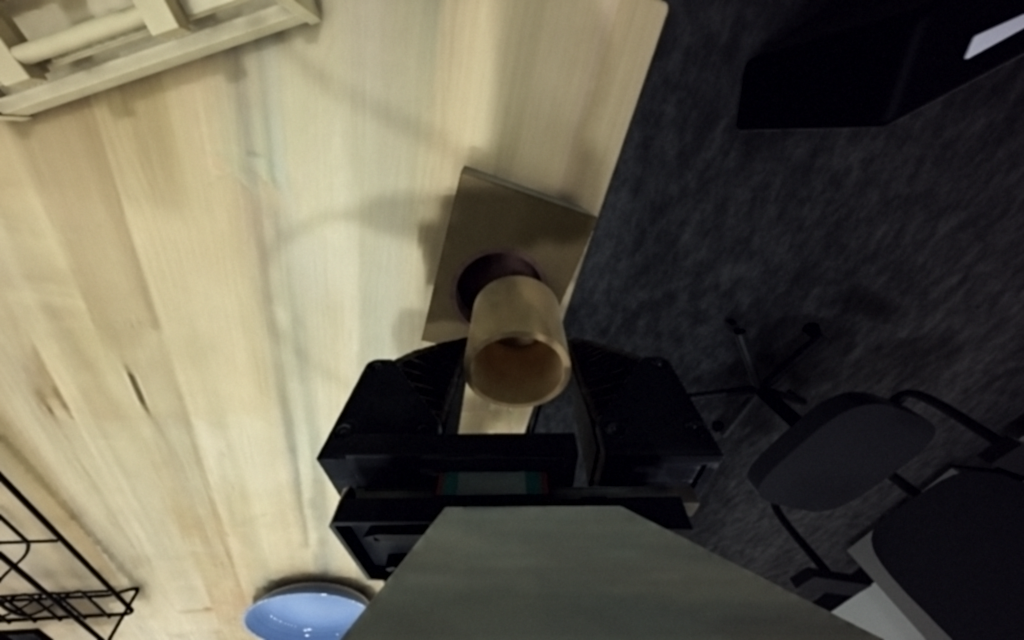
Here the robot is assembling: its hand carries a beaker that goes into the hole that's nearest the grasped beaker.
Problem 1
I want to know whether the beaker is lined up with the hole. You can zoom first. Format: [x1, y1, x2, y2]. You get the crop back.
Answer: [390, 200, 610, 420]
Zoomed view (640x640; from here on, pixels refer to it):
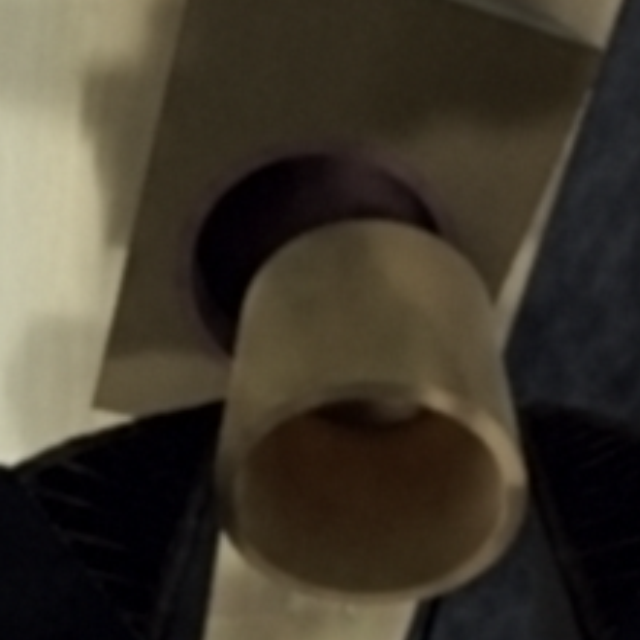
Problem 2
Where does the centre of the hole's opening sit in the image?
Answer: x=320, y=278
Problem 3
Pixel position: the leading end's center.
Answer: x=367, y=329
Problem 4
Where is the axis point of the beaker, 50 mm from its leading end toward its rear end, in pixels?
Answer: x=369, y=479
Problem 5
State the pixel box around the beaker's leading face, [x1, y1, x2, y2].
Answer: [242, 219, 492, 424]
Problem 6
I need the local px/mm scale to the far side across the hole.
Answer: 4.0
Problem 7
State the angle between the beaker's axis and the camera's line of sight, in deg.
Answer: 35 deg
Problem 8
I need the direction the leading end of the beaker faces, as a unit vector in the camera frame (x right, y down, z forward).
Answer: [0.00, -0.59, 0.81]
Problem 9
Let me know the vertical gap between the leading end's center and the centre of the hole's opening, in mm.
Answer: 4.9 mm
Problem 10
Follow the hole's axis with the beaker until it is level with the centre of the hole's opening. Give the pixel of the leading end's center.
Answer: x=365, y=319
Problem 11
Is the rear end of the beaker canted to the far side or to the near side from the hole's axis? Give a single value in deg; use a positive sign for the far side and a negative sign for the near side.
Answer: 6
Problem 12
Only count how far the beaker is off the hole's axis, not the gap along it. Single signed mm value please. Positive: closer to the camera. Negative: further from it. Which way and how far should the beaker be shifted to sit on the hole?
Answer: 12.5
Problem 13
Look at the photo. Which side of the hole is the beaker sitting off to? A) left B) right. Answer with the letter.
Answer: B
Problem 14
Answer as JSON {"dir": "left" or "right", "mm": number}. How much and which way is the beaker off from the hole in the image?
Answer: {"dir": "right", "mm": 8.9}
